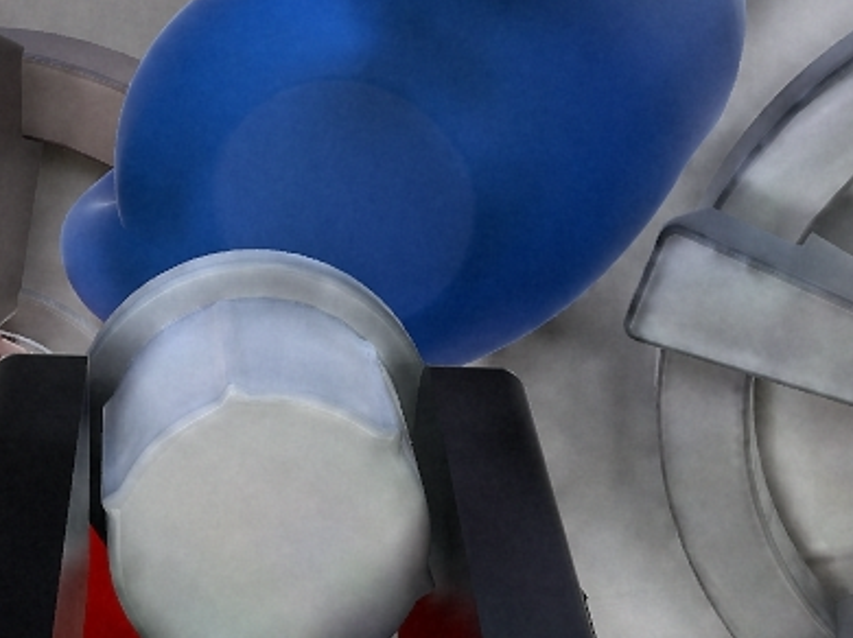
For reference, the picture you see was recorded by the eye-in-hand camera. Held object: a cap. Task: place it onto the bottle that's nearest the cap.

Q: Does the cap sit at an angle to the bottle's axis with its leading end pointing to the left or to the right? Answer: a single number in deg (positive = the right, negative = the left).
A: -18.6
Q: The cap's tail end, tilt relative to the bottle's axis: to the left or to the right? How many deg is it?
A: 18.6 degrees right
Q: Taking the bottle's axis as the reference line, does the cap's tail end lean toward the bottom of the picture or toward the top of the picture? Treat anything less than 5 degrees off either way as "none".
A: Up
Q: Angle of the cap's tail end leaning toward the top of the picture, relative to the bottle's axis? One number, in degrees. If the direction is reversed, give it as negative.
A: 7.7
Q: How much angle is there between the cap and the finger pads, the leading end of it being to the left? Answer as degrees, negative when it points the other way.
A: 0.9
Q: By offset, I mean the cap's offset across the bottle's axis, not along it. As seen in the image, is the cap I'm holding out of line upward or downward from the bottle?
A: downward
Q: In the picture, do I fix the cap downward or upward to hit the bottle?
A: Fix it upward in the picture.
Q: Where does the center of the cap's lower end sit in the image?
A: [252, 422]
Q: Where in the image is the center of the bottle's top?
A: [335, 211]
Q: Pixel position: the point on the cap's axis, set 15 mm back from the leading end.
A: [263, 495]
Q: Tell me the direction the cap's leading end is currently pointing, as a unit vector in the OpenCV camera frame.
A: [-0.10, -0.22, 0.97]
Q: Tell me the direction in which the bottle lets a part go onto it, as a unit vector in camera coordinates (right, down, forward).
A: [0.22, -0.34, 0.91]
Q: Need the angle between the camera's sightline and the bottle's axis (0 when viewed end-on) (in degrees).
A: 22.5
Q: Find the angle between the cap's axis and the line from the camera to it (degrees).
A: 18.2
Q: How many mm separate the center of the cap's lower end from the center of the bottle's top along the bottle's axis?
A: 25 mm
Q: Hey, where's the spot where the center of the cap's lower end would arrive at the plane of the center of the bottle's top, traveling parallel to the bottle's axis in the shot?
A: [330, 300]
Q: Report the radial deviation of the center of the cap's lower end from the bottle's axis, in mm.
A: 8
